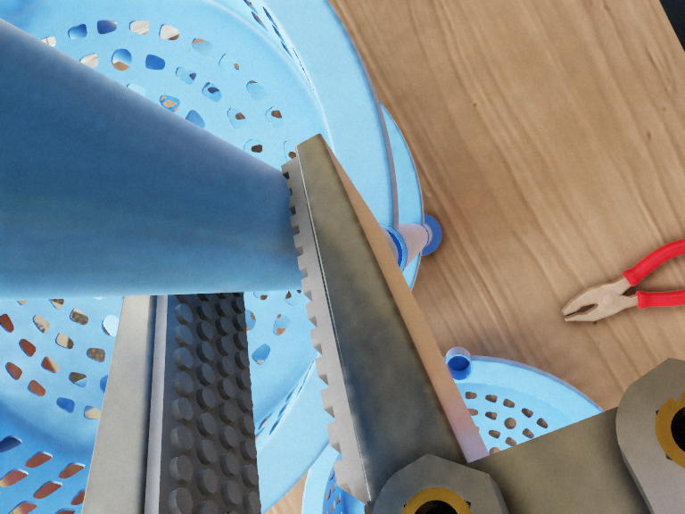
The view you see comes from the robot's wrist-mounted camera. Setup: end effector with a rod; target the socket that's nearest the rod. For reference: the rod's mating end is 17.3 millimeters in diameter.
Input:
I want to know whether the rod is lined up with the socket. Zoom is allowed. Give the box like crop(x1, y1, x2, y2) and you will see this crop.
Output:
crop(330, 210, 430, 310)
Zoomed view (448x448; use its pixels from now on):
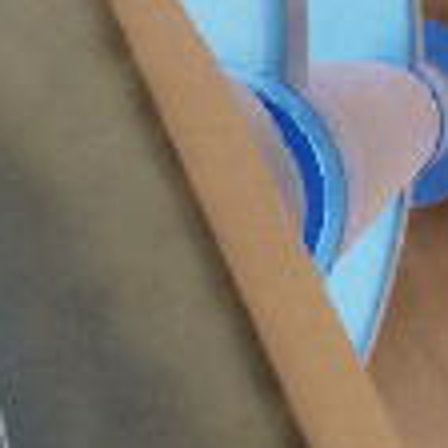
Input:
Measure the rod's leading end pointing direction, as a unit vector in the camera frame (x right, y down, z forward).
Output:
[0.25, 0.05, 0.97]
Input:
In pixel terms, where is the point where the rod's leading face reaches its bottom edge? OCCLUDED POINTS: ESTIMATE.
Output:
[194, 321]
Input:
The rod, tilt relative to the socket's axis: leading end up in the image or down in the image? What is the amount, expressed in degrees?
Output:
Unclear from this view: somewhere between 1° down and 32° down. I'd look again from closer, or from another side.
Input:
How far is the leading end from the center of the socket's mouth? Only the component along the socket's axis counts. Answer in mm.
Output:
Unclear from nearly end-on: roughly 0 to 6 mm. A side view would settle it.
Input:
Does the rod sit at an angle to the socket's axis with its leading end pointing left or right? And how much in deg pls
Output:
Unclear from this view: somewhere between 3° left and 28° right. I'd look again from closer, or from another side.
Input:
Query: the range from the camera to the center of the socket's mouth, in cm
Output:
20.2 cm
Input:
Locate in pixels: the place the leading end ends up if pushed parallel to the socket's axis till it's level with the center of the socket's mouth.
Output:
[203, 207]
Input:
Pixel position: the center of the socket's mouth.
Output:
[202, 202]
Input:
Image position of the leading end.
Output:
[197, 210]
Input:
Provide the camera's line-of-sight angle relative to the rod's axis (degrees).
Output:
12°
